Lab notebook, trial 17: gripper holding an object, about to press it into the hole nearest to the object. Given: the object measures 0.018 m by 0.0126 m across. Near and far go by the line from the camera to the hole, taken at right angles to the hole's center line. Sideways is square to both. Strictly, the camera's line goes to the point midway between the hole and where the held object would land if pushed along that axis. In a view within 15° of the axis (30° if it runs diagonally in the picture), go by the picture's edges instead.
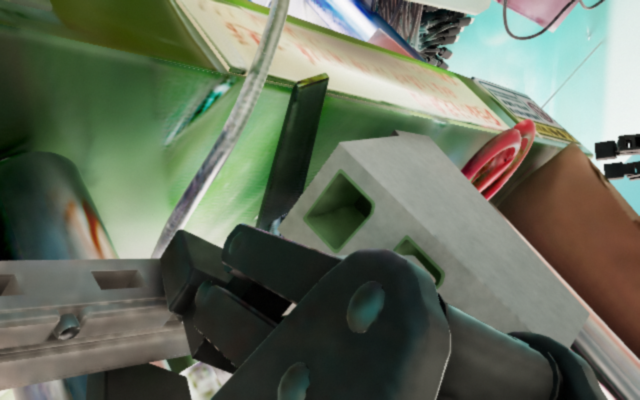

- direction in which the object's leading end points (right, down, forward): [0.56, 0.06, 0.83]

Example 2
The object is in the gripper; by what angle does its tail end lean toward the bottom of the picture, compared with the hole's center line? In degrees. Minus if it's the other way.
-11
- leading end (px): (408, 285)
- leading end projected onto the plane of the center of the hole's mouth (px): (418, 279)
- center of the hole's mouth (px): (404, 280)
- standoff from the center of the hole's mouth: 8.6 mm

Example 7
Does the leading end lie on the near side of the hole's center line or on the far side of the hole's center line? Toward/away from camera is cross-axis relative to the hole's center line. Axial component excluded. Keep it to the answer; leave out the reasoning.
near side

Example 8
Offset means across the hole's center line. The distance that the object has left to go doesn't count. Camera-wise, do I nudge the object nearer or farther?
farther
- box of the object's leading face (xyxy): [380, 253, 438, 318]
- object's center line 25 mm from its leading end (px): (371, 289)
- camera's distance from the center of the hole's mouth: 22.4 cm
